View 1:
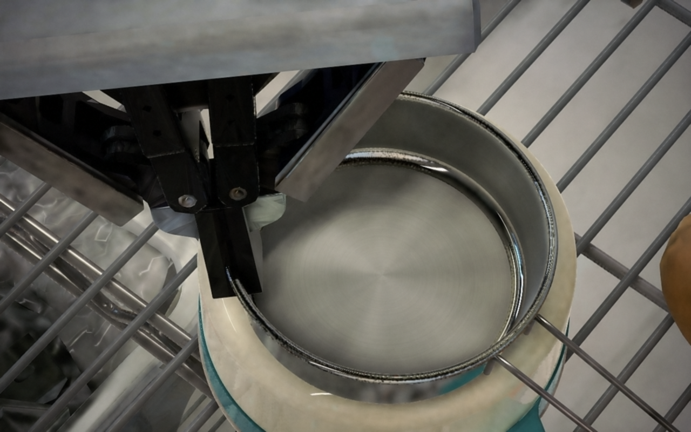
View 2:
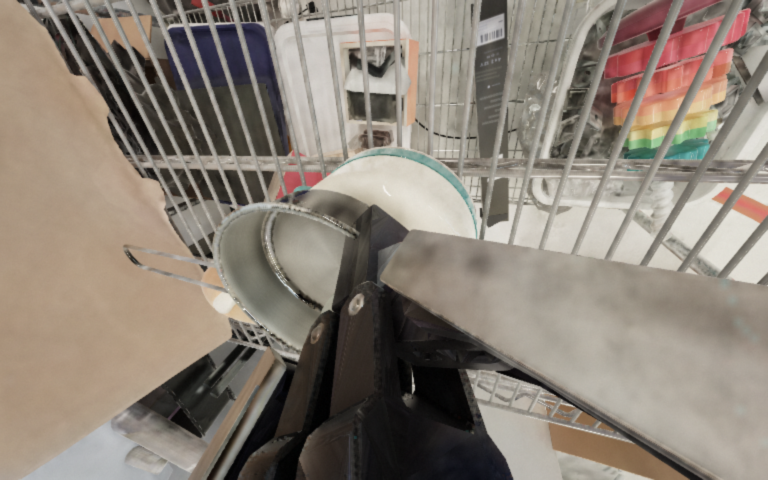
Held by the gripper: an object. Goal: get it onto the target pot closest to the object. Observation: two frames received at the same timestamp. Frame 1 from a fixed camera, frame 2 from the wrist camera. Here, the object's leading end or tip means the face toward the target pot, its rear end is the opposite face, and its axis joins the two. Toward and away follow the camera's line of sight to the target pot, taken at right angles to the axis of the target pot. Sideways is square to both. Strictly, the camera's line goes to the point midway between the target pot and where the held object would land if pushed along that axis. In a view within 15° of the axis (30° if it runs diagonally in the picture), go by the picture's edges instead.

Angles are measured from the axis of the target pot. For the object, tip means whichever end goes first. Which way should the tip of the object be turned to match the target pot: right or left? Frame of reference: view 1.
Right

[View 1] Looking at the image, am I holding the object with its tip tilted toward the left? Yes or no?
Yes

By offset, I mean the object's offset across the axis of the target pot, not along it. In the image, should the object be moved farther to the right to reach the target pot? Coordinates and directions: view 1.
Yes

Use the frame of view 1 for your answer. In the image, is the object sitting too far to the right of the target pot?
No

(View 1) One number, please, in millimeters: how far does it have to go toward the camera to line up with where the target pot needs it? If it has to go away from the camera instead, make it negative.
-20.9 mm
